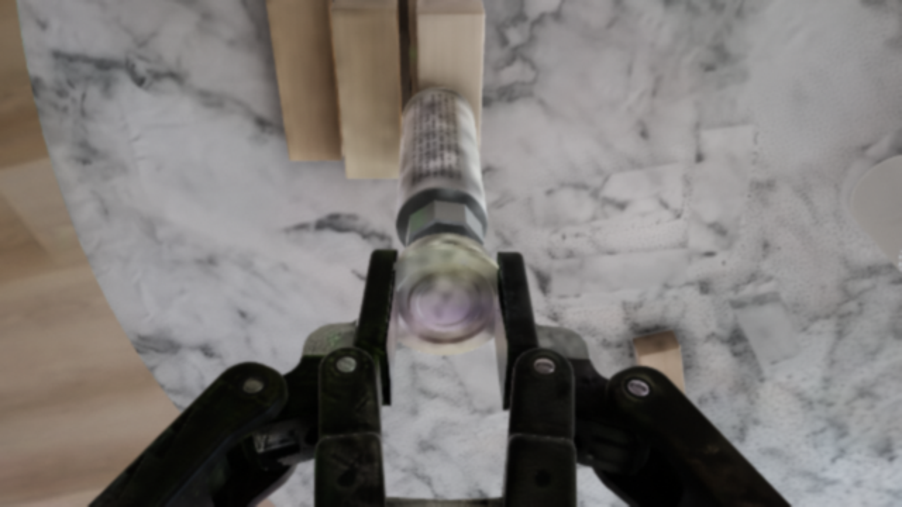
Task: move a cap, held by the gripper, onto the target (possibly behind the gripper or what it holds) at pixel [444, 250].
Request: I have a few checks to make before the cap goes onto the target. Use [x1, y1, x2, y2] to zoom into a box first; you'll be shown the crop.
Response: [330, 170, 520, 360]
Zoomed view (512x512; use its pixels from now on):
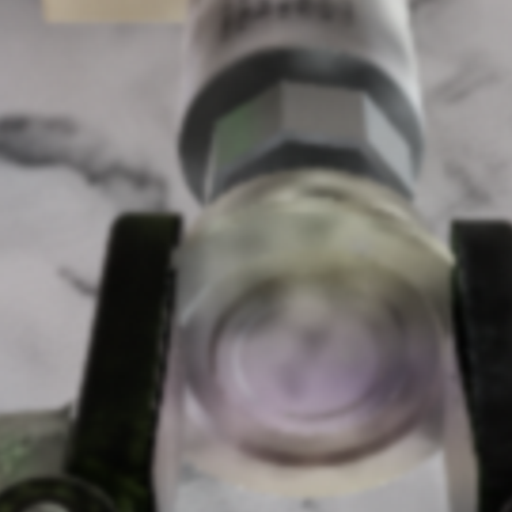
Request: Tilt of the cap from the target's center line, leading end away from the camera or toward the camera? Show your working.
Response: If it were straight, the cap would be seen about 39° from end-on
It's seen about 36° from end-on
Its tail end leans 39 - 36 = 3° toward the camera, so its leading end points away from the camera
=> Away
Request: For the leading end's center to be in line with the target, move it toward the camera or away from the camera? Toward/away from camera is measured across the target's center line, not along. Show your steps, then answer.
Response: Leading end at (310, 285), target at (308, 216)
Gap along the axis ≈ 15.1 mm
Pushed straight on, it lands at (306, 197)
Its miss has a component of 18.9 px toward the camera
Scale that way ≈ 7.28 px/mm
Offset = 18.9 / 7.28 = 2.6 mm
=> Away
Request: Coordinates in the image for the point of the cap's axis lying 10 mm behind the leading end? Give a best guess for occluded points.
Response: (310, 344)
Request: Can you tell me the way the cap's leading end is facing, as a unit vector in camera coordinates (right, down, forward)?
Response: [-0.01, -0.56, 0.83]
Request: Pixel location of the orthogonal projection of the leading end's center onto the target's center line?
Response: (312, 304)
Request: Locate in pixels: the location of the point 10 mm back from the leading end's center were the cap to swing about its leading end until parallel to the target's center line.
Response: (312, 350)
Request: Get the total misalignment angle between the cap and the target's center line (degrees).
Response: 4 degrees
